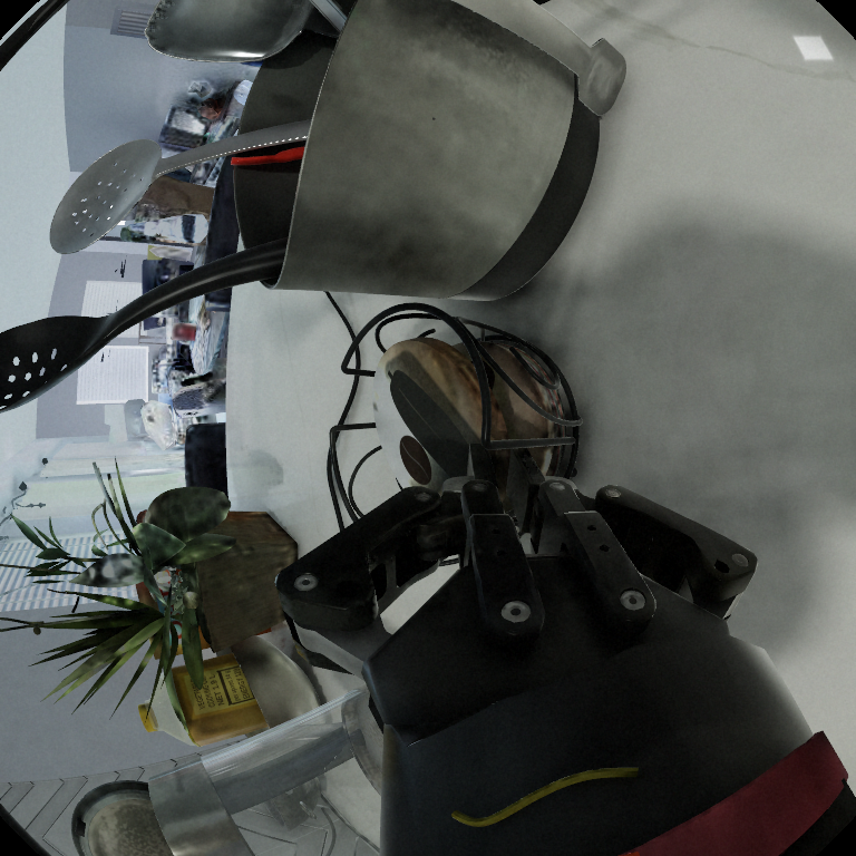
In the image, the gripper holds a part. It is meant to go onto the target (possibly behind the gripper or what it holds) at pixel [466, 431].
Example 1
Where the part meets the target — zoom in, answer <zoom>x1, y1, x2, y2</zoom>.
<zoom>280, 210, 660, 590</zoom>
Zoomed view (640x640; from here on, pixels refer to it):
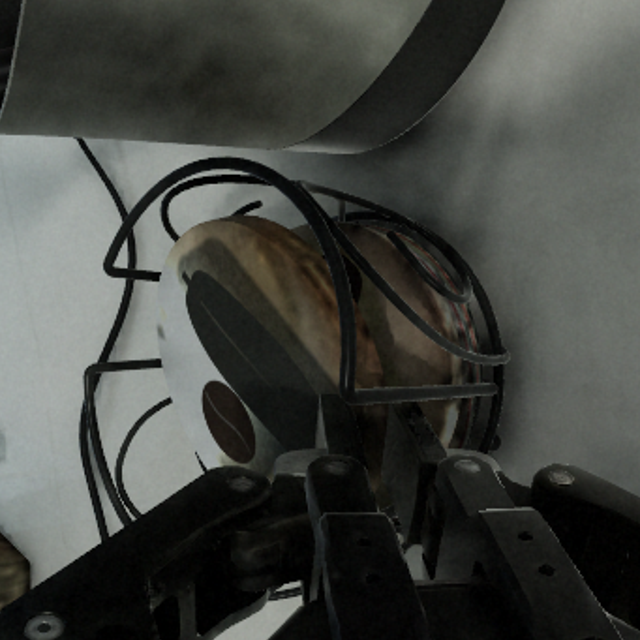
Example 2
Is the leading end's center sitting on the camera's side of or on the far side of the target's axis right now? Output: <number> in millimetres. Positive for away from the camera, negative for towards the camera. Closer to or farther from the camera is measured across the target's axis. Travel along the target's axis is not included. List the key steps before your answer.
Leading end at (267, 376), target at (314, 373)
Gap along the axis ≈ 20.8 mm
Pushed straight on, it lands at (312, 373)
Its miss has a component of 1.9 px away from the camera
Scale that way ≈ 2.31 px/mm
Offset = 1.9 / 2.31 = 0.8 mm
Final answer: 0.8
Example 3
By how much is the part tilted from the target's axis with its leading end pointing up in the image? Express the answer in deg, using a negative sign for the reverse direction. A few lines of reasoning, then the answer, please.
Leading end at (267, 376)
10 mm back along its center line: (241, 386)
If it were straight, that would be at (243, 377)
The difference has a component of 8.8 px down in the image
At about 3.39 px/mm, that's 8.8 / 3.39 = 2.6 mm
Its rear end leans asin(2.6 / 10) = 15° that way, so its leading end points up in the image
Final answer: 15
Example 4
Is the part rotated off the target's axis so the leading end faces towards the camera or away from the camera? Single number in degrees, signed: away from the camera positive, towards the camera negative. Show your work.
Leading end at (267, 376)
10 mm back along its center line: (241, 386)
If it were straight, that would be at (243, 377)
The difference has a component of 3.7 px away from the camera
At about 2.3 px/mm, that's 3.7 / 2.3 = 1.6 mm
Its rear end leans asin(1.6 / 10) = 9° that way, so its leading end points towards the camera
Final answer: -9
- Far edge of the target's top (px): (215, 380)
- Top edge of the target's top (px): (303, 223)
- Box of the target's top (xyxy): [215, 220, 448, 524]
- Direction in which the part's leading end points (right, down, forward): [0.78, -0.31, 0.54]
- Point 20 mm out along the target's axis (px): (271, 376)
